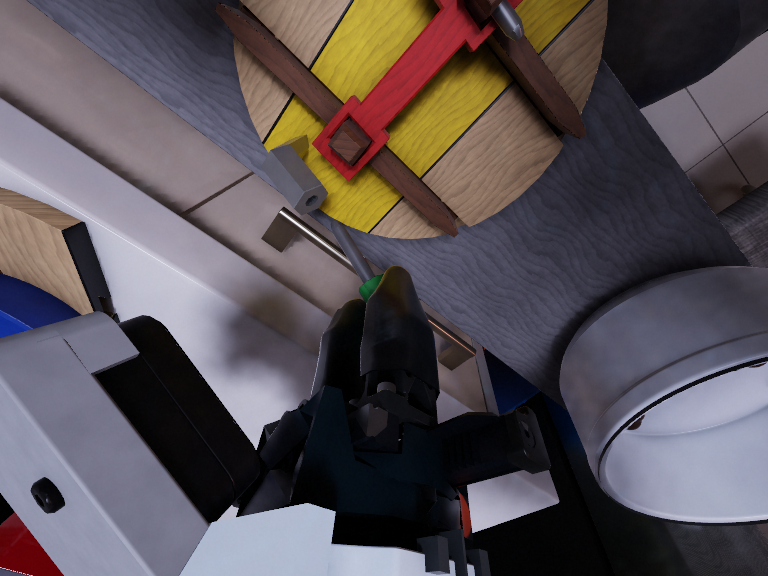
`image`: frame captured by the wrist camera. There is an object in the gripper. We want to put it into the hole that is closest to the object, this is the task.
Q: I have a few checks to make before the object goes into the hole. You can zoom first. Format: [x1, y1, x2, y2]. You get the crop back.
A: [270, 180, 370, 280]
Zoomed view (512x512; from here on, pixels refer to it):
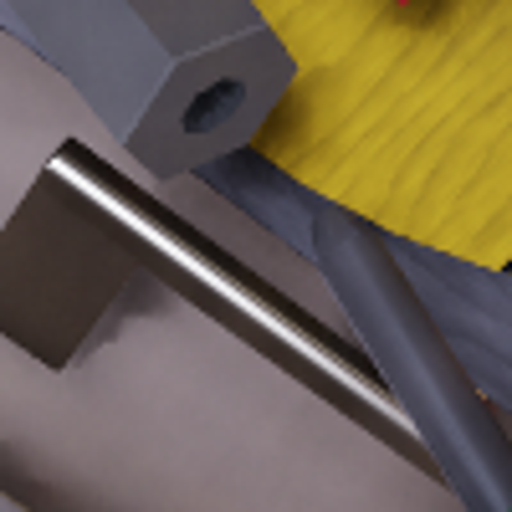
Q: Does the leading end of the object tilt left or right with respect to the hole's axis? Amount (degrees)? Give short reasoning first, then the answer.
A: Leading end at (325, 216)
30 mm back along its center line: (474, 453)
If it were straight, that would be at (502, 435)
The difference has a component of 33.5 px left
At about 9.92 px/mm, that's 33.5 / 9.92 = 3.4 mm
Its back end leans asin(3.4 / 30) = 7° that way, so its leading end points right
Final answer: right, 7°
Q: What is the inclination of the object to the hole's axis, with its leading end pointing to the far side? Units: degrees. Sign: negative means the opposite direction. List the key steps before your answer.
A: If it were straight, the object would be seen about 67° from end-on
It's seen about 65° from end-on
Its back end leans 67 - 65 = 2° to the near side, so its leading end points to the far side
Final answer: +2
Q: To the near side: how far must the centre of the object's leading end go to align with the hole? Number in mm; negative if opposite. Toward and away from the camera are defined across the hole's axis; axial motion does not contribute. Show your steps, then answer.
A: Leading end at (325, 216), hole at (213, 106)
Gap along the axis ≈ 17.1 mm
Pushed straight in, it lands at (228, 97)
Its miss has a component of 1.7 px to the far side
Scale that way ≈ 4.76 px/mm
Offset = 1.7 / 4.76 = 0.4 mm
Final answer: +0.4
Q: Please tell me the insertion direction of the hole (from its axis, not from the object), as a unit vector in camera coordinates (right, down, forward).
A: [-0.62, -0.77, 0.16]
